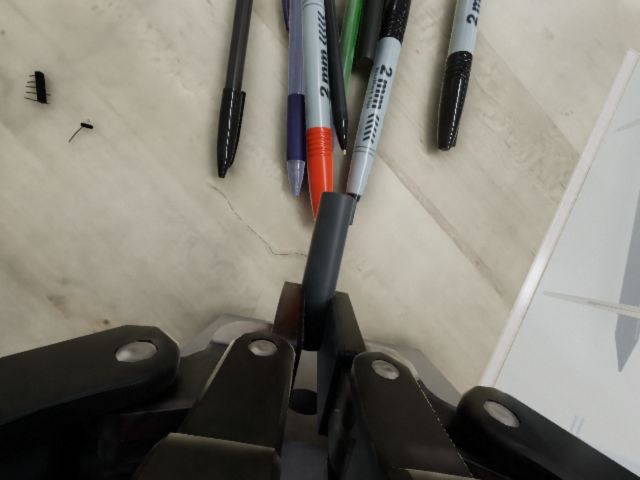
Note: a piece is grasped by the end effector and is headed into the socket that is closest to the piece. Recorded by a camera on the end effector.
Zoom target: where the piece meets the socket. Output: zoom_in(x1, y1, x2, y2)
zoom_in(150, 190, 420, 460)
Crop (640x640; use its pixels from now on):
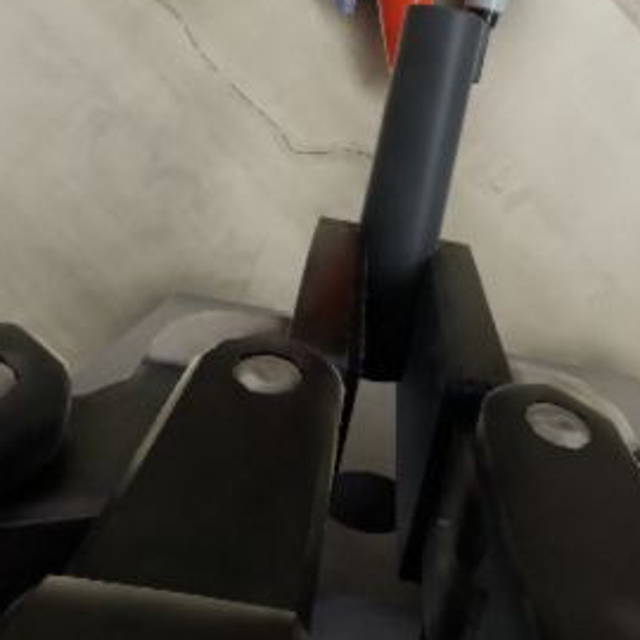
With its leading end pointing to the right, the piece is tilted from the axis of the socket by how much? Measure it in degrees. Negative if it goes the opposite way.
-1
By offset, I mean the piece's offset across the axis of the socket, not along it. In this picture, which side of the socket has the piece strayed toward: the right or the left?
It has strayed toward the left.
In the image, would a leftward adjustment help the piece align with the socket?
No
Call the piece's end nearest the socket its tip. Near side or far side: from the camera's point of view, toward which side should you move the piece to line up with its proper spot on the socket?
Near side
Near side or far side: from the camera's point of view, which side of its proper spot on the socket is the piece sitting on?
Far side
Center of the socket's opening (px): (367, 499)
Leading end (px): (370, 364)
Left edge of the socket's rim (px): (319, 489)
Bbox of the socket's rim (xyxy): [319, 470, 415, 533]
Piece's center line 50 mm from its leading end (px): (446, 11)
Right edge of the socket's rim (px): (415, 510)
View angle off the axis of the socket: 58°
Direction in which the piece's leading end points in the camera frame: [-0.21, 0.98, 0.00]
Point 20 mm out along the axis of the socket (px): (396, 349)
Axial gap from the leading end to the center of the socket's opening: 15.3 mm
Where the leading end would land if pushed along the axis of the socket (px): (350, 473)
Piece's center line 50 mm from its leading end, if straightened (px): (438, 9)
